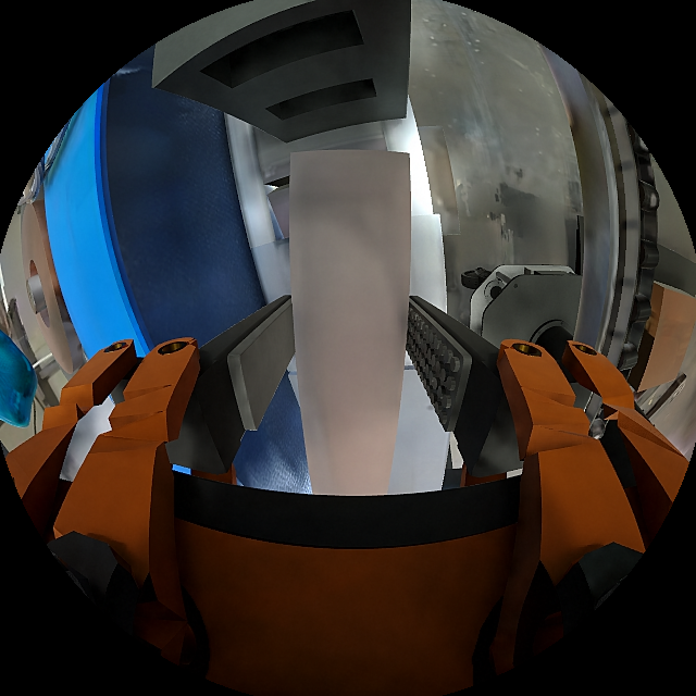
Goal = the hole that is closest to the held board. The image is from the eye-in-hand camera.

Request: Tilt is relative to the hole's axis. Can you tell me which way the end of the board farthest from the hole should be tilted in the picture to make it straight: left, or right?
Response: Right
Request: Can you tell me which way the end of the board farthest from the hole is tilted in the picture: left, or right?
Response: Left
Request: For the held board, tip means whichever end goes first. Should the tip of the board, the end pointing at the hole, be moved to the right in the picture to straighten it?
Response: No
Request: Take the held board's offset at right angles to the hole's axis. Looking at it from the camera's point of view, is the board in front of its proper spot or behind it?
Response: front
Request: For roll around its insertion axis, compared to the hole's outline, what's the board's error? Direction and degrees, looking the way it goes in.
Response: Clockwise 11°
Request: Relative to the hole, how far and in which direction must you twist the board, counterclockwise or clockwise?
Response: Twist it 11° counterclockwise.
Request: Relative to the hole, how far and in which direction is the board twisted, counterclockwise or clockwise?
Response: It's twisted 11° clockwise.
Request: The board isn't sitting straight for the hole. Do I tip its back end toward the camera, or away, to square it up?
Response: Away
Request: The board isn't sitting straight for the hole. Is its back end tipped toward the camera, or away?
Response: Toward
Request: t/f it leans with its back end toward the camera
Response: true
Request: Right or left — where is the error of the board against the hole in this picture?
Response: Right
